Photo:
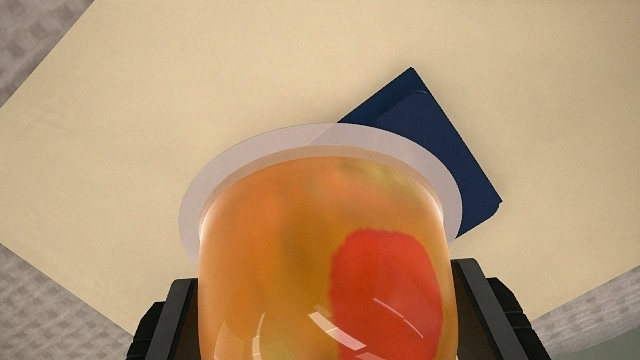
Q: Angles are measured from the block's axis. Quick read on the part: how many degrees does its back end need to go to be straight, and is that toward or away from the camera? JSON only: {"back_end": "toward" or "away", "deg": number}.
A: {"back_end": "toward", "deg": 17}

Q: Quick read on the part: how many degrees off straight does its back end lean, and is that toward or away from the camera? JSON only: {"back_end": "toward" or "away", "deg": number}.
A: {"back_end": "away", "deg": 17}

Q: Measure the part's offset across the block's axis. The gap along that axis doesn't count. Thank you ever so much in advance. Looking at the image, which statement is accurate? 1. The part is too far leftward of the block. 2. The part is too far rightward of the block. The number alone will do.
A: 1

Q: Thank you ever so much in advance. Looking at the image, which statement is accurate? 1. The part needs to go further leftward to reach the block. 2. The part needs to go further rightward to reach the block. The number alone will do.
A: 2

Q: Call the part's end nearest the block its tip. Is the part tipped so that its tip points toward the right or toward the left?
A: Its tip points toward the right.
